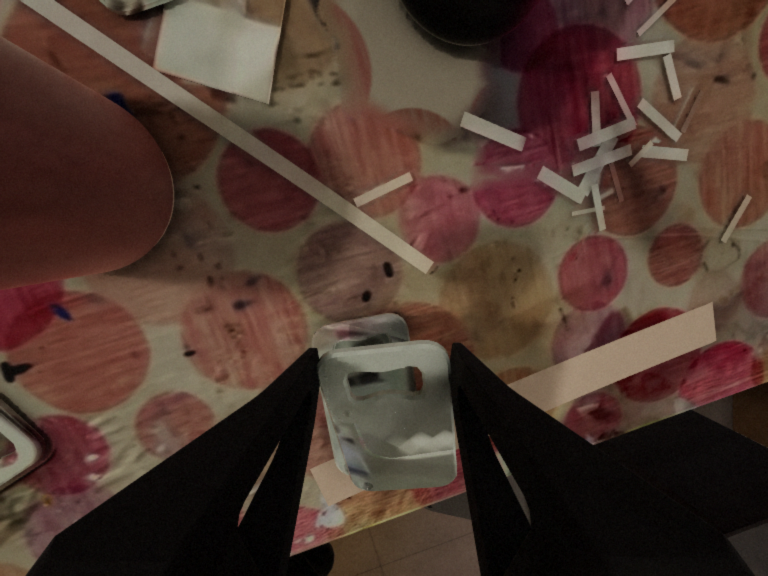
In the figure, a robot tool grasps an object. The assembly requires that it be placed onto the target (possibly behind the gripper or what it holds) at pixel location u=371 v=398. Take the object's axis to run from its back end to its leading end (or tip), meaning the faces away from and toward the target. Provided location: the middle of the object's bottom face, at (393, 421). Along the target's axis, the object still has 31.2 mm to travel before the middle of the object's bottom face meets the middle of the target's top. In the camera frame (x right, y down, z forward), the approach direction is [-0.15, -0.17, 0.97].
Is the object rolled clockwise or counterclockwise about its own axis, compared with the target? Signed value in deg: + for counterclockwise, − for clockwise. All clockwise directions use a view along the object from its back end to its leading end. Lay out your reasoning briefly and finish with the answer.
Across its leading end, its midline runs from (336, 426) to (452, 417)
Matched to the target, that would run from (336, 425) to (452, 417)
So it's rolled about 1° counterclockwise
Answer: 1

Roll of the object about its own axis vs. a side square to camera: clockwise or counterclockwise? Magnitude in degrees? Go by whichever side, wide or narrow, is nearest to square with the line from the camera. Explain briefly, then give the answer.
Across its leading end, its midline runs from (336, 426) to (452, 417)
Square to the camera, that would run from (335, 421) to (452, 422)
So it's rolled about 7° counterclockwise
Answer: 7 deg counterclockwise

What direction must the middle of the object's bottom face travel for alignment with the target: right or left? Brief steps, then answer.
Leading end at (393, 421), target at (371, 398)
Gap along the axis ≈ 31.2 mm
Pushed straight on, it lands at (383, 386)
Its miss has a component of 14.3 px right
Scale that way ≈ 1.95 px/mm
Offset = 14.3 / 1.95 = 7.3 mm
Answer: Left

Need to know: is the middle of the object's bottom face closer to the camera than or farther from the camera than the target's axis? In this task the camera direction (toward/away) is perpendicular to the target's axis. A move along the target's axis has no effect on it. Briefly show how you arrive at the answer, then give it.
Leading end at (393, 421), target at (371, 398)
Gap along the axis ≈ 31.2 mm
Pushed straight on, it lands at (383, 386)
Its miss has a component of 8.2 px closer to the camera
Scale that way ≈ 1.77 px/mm
Offset = 8.2 / 1.77 = 4.6 mm
Answer: Closer

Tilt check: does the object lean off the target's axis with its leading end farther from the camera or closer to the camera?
Closer

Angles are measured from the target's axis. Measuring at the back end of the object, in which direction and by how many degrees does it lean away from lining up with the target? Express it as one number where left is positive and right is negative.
+13°

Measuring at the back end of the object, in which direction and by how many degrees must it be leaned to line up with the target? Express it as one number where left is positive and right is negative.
-13°
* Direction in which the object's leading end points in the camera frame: [0.02, -0.47, 0.88]
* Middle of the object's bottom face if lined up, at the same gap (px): (379, 436)
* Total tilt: 20 deg
